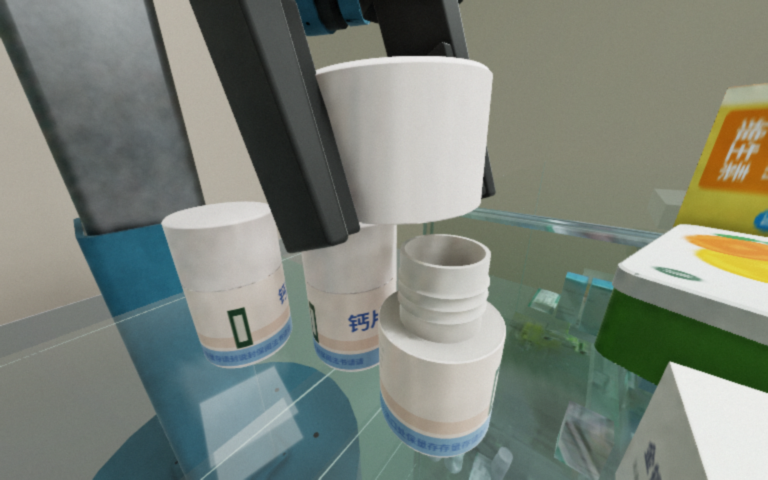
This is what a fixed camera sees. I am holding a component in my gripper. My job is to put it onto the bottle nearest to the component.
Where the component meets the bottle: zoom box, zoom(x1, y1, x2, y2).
zoom(250, 0, 580, 330)
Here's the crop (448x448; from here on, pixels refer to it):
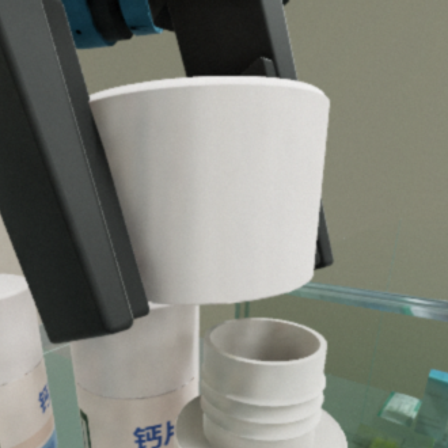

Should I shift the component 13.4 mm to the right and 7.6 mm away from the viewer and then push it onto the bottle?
Yes. It's already straight, so go ahead.
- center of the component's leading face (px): [199, 271]
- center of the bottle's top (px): [263, 337]
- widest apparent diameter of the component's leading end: 222 px
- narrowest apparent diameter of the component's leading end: 53 px
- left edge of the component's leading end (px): [97, 272]
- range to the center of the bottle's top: 8.1 cm
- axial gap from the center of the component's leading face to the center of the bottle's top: 16.0 mm
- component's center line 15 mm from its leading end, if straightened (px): [199, 186]
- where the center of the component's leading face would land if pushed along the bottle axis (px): [199, 349]
